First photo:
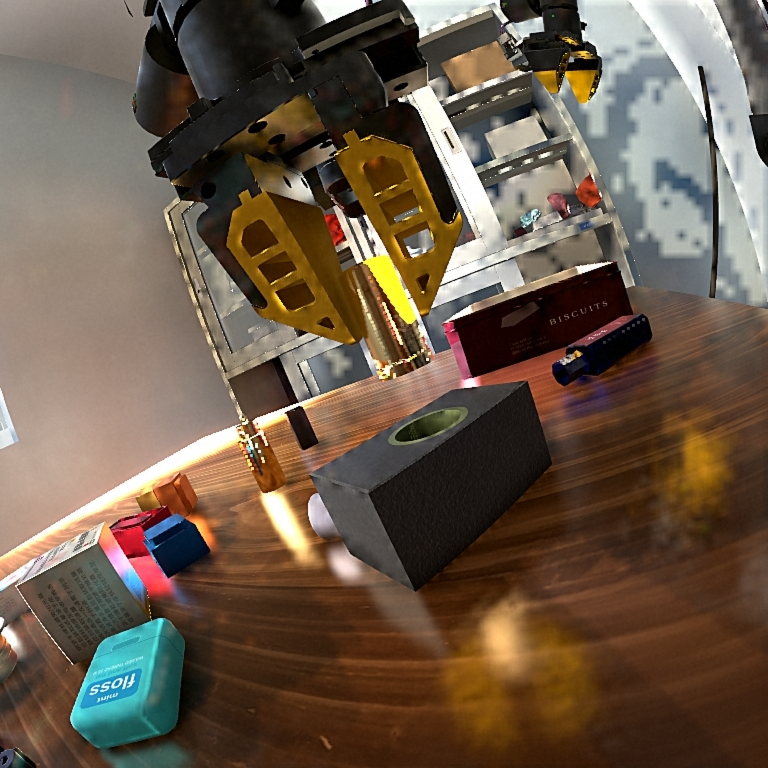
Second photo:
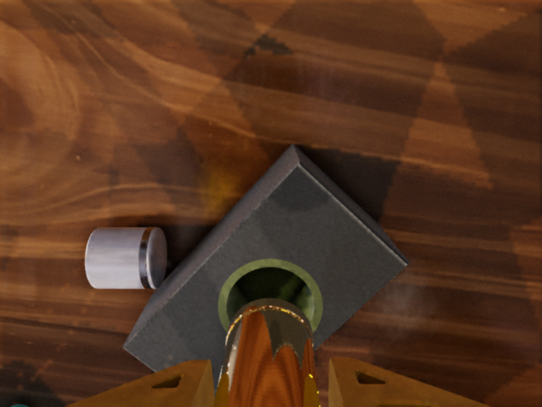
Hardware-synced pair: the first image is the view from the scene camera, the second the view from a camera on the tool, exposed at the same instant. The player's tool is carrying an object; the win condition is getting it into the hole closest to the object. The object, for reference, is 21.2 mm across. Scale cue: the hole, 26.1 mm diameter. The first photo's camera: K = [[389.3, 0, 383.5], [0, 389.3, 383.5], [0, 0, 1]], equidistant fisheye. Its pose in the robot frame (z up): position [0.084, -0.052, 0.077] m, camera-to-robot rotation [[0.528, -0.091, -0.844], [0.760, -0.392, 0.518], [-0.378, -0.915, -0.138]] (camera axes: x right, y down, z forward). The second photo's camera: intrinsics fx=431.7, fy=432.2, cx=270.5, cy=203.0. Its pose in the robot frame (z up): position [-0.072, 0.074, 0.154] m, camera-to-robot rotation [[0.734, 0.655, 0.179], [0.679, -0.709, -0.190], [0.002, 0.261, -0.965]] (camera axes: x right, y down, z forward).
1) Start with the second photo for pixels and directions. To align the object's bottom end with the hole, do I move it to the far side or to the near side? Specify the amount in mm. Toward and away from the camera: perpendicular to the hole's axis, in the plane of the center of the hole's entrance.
far side, 4 mm
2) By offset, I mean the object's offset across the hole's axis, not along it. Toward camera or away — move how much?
4 mm away from the camera.
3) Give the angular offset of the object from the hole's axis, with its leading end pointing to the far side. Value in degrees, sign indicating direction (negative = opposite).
0.6
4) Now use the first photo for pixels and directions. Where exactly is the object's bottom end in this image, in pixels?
(407, 370)
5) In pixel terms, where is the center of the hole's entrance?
(427, 425)
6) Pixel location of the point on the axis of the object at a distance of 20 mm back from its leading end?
(386, 319)
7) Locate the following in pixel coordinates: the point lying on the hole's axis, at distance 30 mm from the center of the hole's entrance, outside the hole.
(397, 348)
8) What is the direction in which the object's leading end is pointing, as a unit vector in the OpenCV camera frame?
[0.39, 0.91, 0.12]
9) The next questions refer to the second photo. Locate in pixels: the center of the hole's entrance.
(270, 307)
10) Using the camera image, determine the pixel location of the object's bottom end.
(269, 336)
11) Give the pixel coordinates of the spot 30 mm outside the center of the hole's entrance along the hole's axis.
(270, 371)
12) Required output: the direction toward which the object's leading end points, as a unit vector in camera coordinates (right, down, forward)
[0.01, -0.25, 0.97]
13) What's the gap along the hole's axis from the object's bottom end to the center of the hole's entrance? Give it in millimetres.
21 mm
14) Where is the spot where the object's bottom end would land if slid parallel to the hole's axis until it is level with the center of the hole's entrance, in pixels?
(270, 296)
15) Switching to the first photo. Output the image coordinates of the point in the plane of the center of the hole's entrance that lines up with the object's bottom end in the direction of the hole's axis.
(428, 422)
